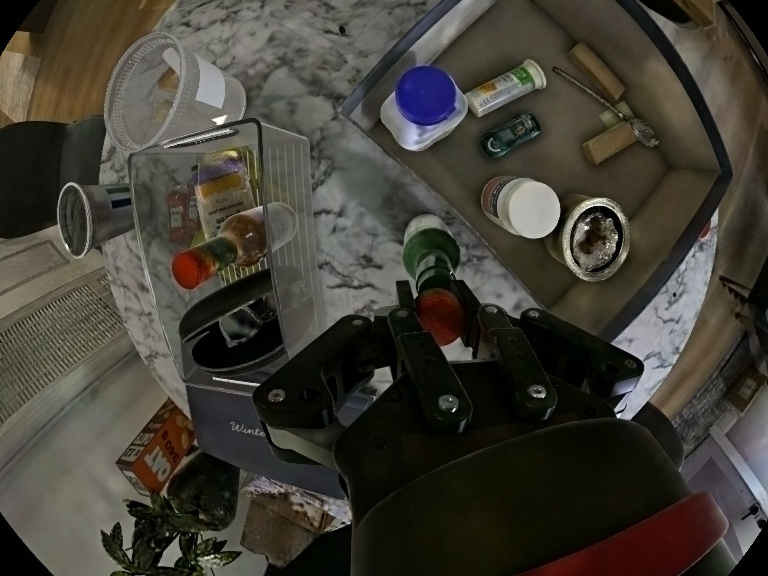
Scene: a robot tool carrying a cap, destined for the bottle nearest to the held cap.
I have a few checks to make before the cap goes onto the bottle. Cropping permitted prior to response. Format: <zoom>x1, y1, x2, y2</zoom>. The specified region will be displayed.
<zoom>390, 250, 490, 350</zoom>
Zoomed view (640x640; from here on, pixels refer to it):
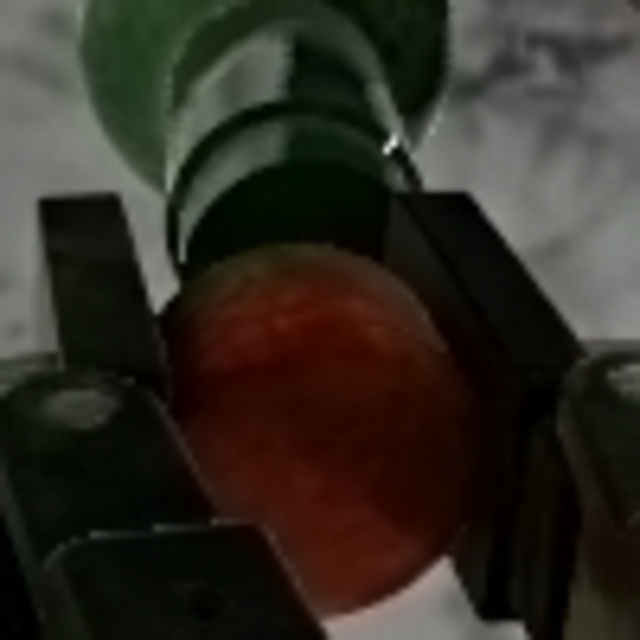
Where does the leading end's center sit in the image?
(284, 389)
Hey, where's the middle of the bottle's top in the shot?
(306, 279)
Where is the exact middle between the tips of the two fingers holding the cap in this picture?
(249, 297)
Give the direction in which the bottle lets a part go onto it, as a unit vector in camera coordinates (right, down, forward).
[0.10, -0.35, 0.93]
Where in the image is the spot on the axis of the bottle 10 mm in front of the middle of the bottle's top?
(314, 323)
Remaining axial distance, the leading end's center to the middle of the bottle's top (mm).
20.3 mm
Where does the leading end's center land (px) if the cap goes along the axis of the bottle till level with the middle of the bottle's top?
(272, 294)
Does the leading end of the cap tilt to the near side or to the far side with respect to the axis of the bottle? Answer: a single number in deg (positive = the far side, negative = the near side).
-3.6
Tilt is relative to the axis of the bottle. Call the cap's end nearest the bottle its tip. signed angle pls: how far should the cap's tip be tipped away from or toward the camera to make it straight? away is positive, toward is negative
+3.6°
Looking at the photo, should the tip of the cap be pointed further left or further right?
It should be pointed further right.
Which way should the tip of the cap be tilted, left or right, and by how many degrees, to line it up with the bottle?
Right, 7.6 degrees
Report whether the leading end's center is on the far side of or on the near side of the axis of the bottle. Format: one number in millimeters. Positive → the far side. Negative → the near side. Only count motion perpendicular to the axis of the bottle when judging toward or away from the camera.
0.9
